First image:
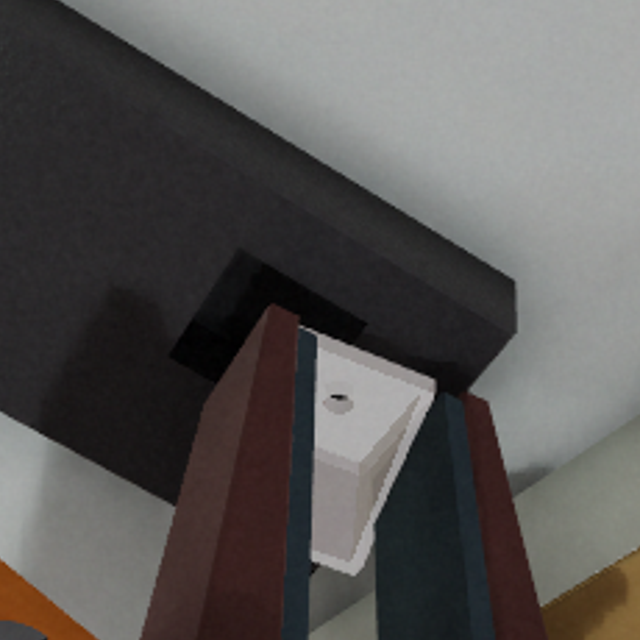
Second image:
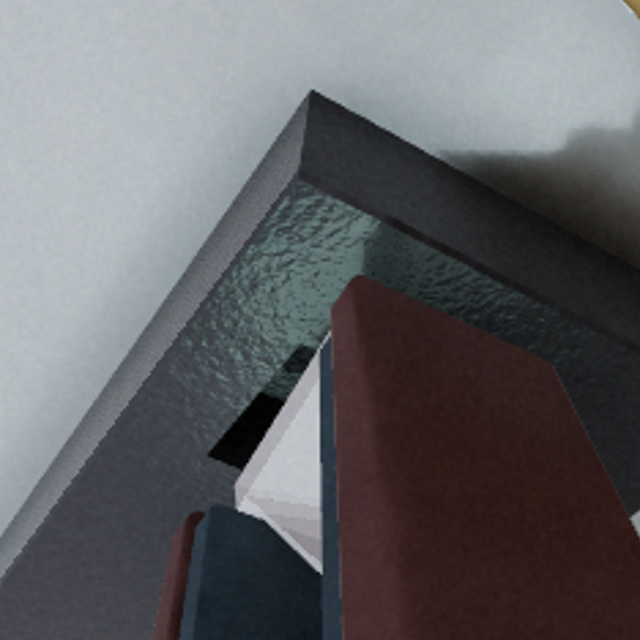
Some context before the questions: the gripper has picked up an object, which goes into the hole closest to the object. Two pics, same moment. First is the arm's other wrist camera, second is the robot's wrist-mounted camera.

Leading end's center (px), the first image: [334, 398]
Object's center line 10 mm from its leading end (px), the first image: [327, 453]
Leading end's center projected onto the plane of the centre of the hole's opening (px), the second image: [381, 372]
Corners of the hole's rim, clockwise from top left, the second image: [300, 343], [478, 424], [372, 522], [206, 455]
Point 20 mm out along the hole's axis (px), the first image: [237, 421]
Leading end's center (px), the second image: [381, 429]

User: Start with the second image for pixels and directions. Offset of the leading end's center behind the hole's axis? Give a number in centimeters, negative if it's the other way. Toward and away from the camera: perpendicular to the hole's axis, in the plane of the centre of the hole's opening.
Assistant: -1.12
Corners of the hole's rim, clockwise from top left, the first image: [238, 247], [367, 323], [290, 426], [167, 356]
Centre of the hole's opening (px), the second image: [339, 440]
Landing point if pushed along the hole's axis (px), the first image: [340, 370]
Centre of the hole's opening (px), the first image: [265, 340]

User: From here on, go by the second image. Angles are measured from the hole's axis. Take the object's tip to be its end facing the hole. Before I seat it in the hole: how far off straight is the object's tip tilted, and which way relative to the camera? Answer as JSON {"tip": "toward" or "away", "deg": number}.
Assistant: {"tip": "away", "deg": 2}

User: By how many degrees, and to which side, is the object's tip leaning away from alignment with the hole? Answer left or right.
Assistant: 14 degrees, left

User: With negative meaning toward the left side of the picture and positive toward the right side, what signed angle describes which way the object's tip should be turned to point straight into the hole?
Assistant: +14°

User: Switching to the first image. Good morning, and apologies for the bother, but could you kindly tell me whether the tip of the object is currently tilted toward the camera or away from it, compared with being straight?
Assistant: Toward

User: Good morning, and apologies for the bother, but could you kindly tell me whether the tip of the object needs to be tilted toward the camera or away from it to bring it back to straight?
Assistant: Away
